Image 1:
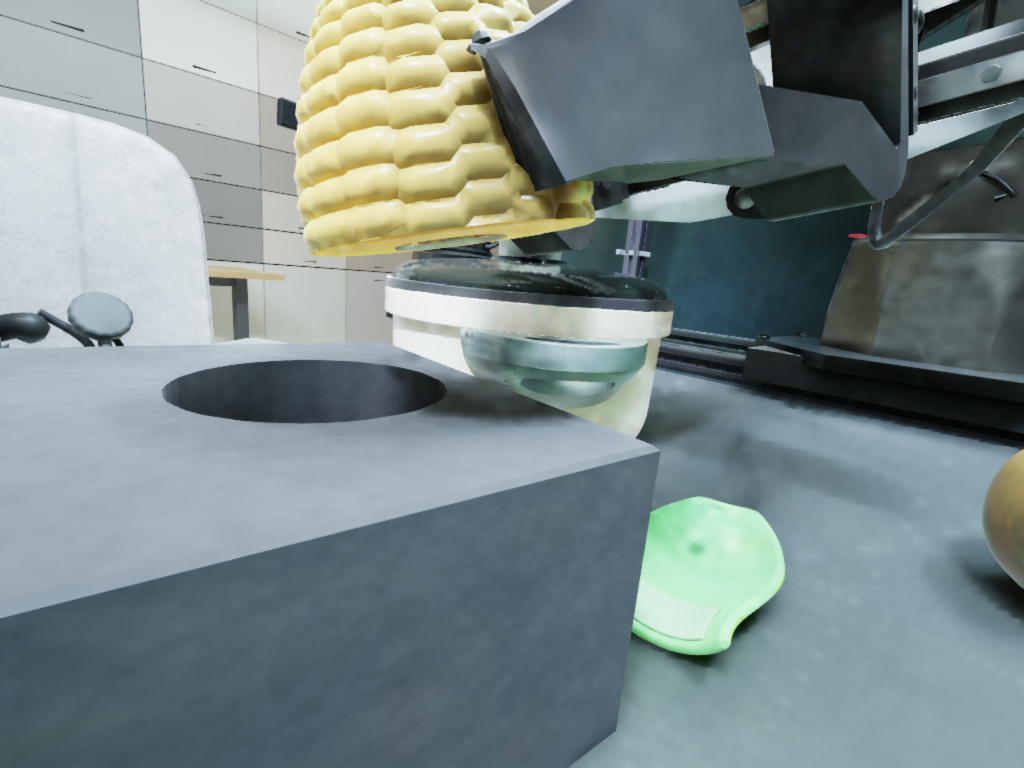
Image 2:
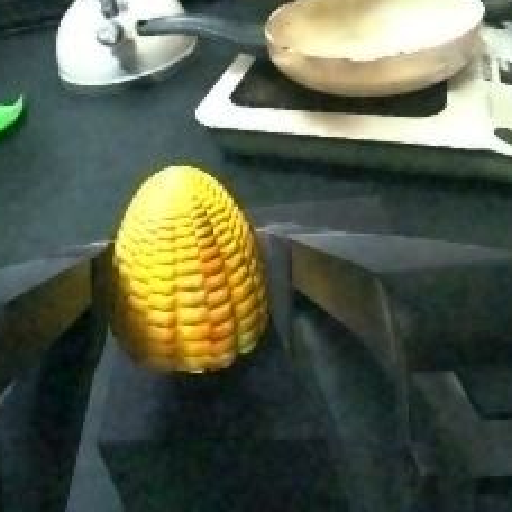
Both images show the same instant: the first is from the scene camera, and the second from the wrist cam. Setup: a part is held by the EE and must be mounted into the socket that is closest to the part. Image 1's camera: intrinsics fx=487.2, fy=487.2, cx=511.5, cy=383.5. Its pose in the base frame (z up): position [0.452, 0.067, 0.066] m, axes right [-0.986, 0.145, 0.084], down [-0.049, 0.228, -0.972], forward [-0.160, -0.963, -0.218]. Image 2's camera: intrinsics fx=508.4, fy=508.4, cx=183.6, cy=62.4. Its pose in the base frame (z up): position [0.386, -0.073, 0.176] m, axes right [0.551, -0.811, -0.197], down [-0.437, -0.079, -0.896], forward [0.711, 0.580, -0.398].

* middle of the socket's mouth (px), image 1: x=318, y=384
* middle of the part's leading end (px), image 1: x=456, y=243
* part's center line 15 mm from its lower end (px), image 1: x=439, y=128
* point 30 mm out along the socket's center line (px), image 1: x=317, y=192
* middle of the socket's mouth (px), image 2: x=273, y=324
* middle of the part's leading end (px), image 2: x=189, y=310
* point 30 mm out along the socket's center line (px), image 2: x=258, y=245
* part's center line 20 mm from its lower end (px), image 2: x=183, y=240
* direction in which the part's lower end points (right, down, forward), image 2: [0.08, 0.97, 0.25]
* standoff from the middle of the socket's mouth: 23.9 mm
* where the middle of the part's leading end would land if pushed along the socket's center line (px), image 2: x=206, y=373
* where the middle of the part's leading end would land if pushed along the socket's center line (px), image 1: x=446, y=405
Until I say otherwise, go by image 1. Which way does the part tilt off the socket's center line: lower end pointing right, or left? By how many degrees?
12° right
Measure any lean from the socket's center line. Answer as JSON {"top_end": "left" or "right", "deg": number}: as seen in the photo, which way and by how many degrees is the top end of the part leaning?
{"top_end": "left", "deg": 12}
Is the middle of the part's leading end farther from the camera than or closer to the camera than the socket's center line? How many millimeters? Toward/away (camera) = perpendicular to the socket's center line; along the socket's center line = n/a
11.9 mm closer
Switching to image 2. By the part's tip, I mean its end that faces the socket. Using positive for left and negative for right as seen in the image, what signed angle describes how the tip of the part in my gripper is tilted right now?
8°
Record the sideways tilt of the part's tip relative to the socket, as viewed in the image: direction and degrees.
Left, 8°
